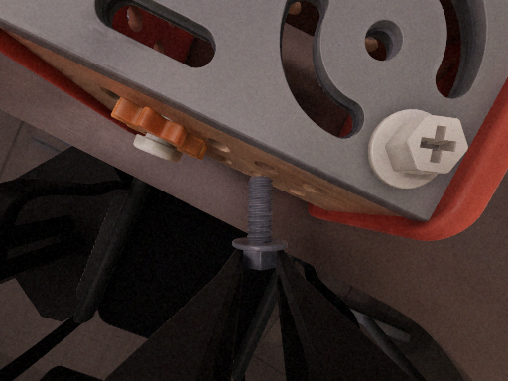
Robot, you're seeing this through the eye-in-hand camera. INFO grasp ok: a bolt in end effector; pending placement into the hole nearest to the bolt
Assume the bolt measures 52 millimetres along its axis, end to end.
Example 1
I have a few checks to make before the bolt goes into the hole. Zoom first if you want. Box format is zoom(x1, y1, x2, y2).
zoom(150, 100, 300, 250)
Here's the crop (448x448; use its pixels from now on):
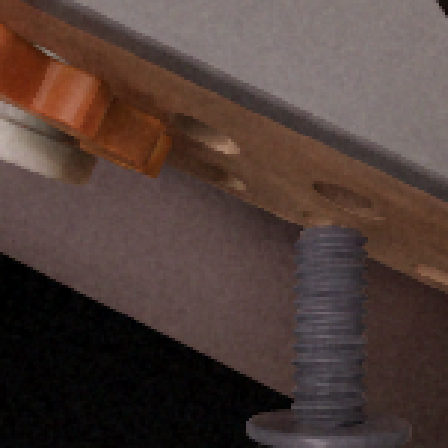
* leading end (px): [333, 232]
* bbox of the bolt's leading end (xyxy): [299, 225, 367, 239]
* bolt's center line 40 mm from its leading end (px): [331, 427]
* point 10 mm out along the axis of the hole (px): [330, 242]
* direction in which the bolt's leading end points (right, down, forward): [0.02, -0.99, 0.13]
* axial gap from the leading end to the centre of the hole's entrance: 9 mm
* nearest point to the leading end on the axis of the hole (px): [333, 236]
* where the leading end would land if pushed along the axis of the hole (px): [349, 196]
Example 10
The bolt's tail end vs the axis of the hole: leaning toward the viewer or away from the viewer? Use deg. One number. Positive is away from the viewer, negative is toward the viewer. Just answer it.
-1.7
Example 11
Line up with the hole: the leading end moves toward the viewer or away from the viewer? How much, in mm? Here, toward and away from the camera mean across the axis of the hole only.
Can't tell exactly from this view: somewhere between 4 mm toward and 7 mm away. A closer look or another angle would help.
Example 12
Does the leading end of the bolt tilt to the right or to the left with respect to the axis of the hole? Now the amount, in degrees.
left, 22.9°
